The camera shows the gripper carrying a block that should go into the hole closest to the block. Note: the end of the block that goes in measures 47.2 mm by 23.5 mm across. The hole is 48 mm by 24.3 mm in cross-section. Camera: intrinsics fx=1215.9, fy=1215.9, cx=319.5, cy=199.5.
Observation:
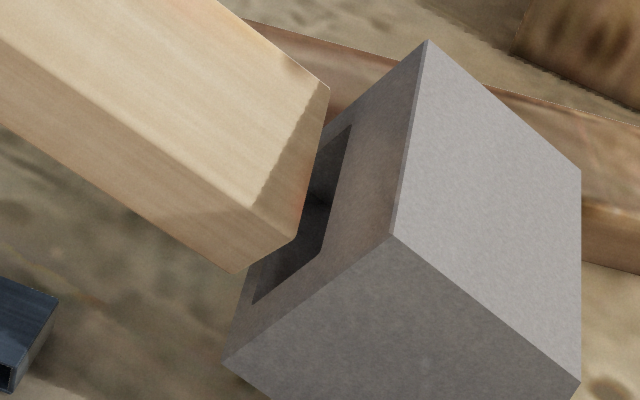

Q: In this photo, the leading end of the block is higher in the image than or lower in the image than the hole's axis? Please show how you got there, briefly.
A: Leading end at (284, 181), hole at (303, 211)
Gap along the axis ≈ 6.6 mm
Pushed straight in, it lands at (305, 197)
Its miss has a component of 12.0 px toward the top of the picture
Scale that way ≈ 4.27 px/mm
Offset = 12.0 / 4.27 = 2.8 mm
=> Higher

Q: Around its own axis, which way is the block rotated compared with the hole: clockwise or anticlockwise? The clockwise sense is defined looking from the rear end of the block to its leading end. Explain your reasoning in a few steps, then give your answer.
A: Across its leading end, its midline runs from (263, 259) to (302, 110)
Matched to the hole, that would run from (273, 253) to (294, 116)
So it's rolled about 8° clockwise
=> Clockwise

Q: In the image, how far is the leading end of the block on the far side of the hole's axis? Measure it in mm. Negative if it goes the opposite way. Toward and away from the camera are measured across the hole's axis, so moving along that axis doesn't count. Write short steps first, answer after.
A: Leading end at (284, 181), hole at (303, 211)
Gap along the axis ≈ 6.6 mm
Pushed straight in, it lands at (305, 197)
Its miss has a component of 6.6 px further from the camera
Scale that way ≈ 1.32 px/mm
Offset = 6.6 / 1.32 = 5.0 mm
=> +5.0

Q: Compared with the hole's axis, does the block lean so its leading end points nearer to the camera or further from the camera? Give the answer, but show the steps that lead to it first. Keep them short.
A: If it were straight, the block would be seen about 73° from end-on
It's seen about 67° from end-on
Its rear end leans 73 - 67 = 6° nearer to the camera, so its leading end points further from the camera
=> Further

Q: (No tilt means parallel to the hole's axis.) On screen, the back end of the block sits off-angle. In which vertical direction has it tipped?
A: Down
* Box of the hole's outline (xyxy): [250, 122, 352, 307]
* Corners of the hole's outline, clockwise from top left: (289, 175), (352, 122), (320, 253), (250, 307)
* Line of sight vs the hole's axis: 72°
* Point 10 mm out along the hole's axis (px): (270, 185)
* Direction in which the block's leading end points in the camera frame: [0.74, 0.53, 0.42]
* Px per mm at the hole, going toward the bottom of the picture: 4.3
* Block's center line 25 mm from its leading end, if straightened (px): (201, 116)
